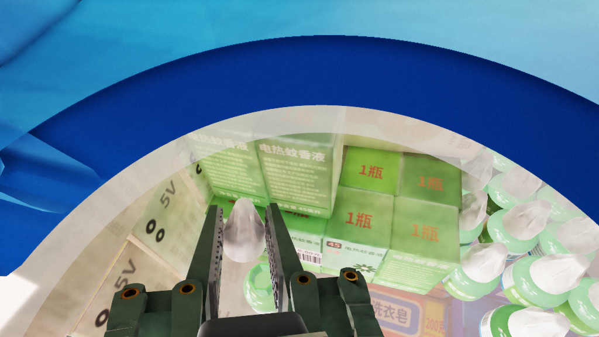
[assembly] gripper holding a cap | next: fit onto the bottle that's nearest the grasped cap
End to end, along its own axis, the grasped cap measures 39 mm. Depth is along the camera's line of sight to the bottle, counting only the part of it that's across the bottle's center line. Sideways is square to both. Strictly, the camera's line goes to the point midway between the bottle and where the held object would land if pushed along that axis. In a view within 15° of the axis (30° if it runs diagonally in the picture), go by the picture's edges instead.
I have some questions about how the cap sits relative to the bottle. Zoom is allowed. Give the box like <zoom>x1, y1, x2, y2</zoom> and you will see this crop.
<zoom>170, 180, 300, 310</zoom>
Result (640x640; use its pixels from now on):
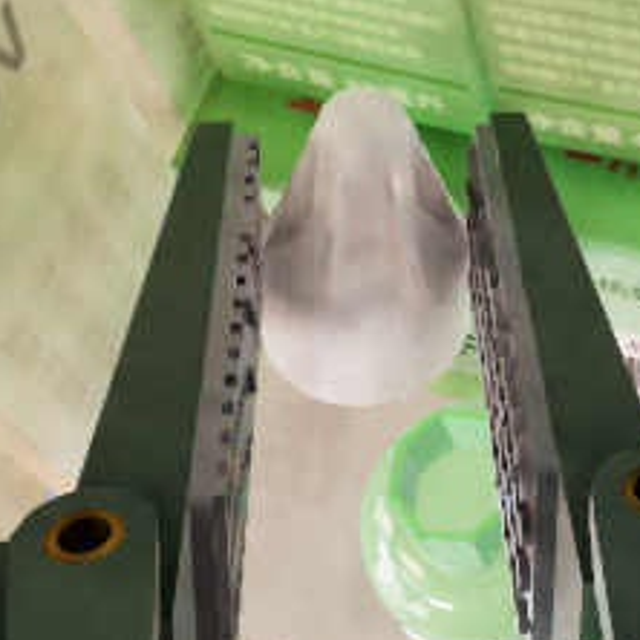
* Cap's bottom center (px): (366, 318)
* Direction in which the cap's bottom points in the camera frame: [-0.10, 0.76, 0.64]
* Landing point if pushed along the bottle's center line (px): (426, 433)
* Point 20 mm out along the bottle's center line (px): (436, 435)
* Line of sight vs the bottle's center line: 18 degrees

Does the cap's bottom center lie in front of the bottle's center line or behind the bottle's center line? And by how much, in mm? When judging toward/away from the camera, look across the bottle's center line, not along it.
8.1 mm behind

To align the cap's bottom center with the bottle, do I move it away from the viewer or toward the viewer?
Toward
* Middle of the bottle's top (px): (455, 474)
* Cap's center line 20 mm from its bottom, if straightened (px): (335, 258)

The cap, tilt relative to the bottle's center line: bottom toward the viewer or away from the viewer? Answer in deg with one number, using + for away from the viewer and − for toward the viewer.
-9

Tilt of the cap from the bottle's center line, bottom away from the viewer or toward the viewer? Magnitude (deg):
9 degrees toward

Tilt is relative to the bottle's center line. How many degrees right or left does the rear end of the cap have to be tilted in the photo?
15° left.

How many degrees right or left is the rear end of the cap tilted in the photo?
15° right.

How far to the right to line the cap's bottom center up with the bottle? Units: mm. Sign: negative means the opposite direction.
1.2

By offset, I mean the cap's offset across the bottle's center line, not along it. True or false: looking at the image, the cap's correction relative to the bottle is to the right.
True
